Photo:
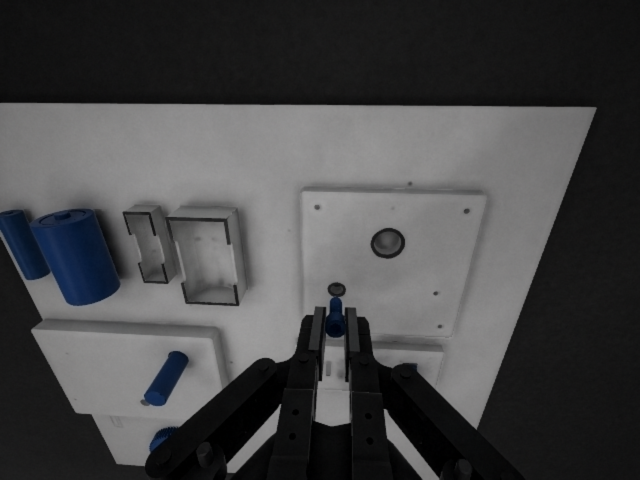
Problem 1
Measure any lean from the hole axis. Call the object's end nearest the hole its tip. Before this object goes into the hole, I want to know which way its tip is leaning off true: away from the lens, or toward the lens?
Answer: Away from the lens
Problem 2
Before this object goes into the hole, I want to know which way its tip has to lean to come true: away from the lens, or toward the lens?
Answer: Toward the lens
